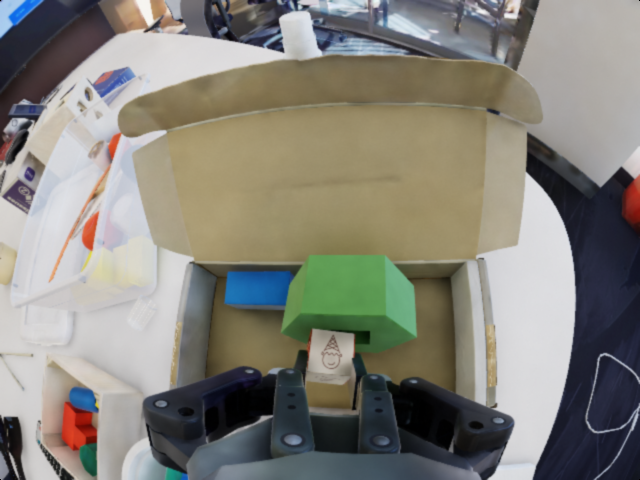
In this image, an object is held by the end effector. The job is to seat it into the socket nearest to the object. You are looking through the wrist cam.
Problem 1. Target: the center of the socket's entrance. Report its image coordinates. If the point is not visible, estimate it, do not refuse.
[347, 337]

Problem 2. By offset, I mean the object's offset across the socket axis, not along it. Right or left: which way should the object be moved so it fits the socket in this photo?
right

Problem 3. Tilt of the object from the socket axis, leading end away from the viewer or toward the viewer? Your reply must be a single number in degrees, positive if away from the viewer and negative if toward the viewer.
+4

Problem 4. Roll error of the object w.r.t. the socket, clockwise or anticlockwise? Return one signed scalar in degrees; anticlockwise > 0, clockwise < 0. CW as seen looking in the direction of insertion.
-15

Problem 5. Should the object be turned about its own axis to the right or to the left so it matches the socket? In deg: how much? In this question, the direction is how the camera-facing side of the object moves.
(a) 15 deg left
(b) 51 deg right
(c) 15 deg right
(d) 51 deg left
a

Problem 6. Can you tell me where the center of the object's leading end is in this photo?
[330, 338]

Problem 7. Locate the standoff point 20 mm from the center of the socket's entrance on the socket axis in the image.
[345, 366]

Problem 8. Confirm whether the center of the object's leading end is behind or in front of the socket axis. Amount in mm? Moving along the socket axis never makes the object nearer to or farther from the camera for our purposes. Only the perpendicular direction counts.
Can't tell exactly from this view: somewhere between 11.0 mm in front and 1.0 mm in front. A closer look or another angle would help.

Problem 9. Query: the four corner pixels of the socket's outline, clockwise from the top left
[321, 329], [370, 330], [369, 344], [327, 342]

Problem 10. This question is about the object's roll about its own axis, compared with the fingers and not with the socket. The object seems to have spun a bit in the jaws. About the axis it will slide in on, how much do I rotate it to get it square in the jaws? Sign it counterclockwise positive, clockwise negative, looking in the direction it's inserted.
5°

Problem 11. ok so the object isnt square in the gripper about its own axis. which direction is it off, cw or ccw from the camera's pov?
cw

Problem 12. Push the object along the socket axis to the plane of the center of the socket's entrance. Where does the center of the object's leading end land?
[330, 335]

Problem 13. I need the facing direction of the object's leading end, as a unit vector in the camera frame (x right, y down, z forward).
[0.10, -0.75, 0.65]

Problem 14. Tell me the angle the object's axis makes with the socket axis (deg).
4 deg
